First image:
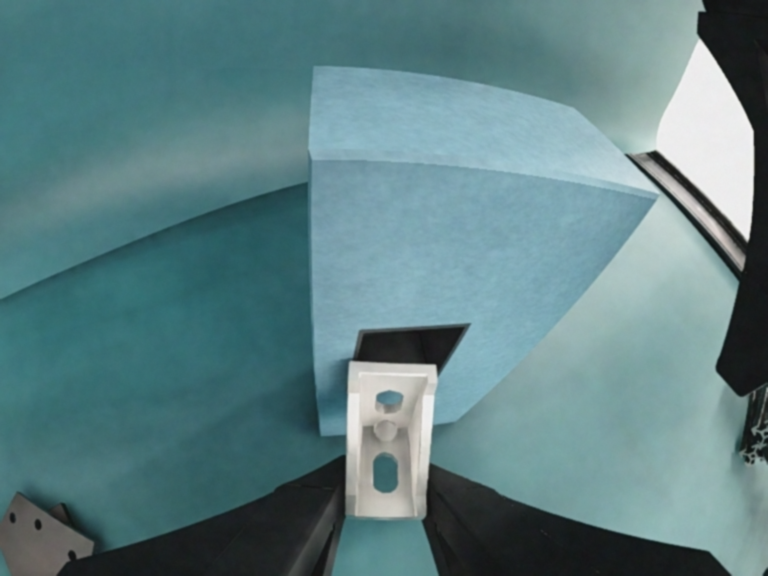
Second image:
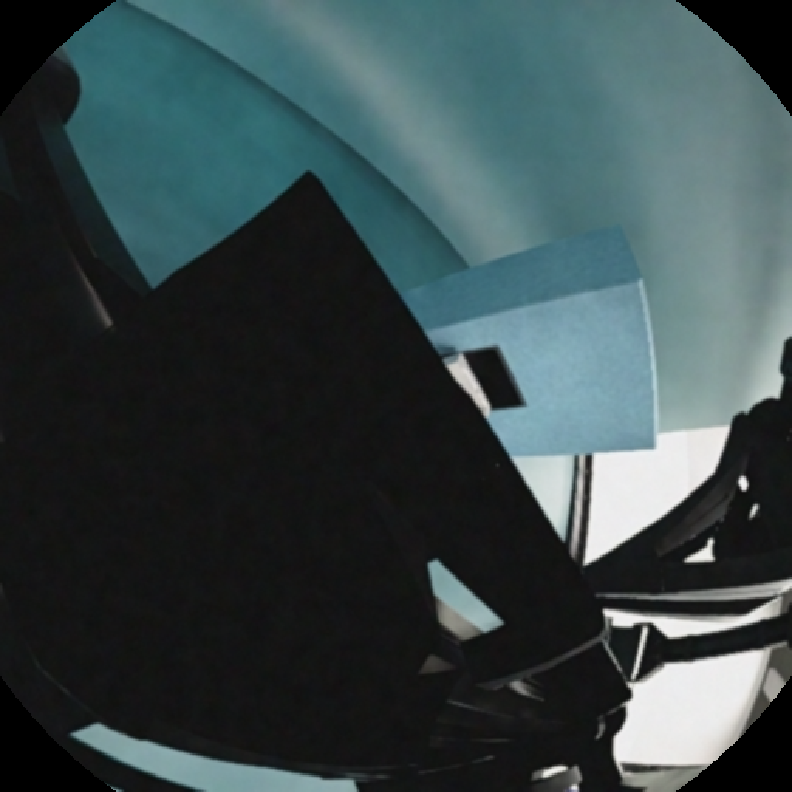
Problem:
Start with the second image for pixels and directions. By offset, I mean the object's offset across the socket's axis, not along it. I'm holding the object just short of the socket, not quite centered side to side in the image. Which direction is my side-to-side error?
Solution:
Leftward.

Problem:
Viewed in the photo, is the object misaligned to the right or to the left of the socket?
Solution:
Left

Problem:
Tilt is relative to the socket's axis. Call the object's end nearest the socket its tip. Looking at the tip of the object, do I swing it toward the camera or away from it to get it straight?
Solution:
Toward

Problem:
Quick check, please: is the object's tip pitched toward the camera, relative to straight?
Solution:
No

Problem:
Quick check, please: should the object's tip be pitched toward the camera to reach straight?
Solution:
Yes

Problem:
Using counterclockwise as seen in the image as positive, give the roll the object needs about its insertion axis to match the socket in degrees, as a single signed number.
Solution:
-4

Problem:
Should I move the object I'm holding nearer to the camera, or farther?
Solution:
I should move it nearer.

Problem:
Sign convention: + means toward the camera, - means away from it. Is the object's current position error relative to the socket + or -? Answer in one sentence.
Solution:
The error is -.

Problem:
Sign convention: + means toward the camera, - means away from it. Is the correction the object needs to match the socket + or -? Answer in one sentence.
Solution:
The correction is +.
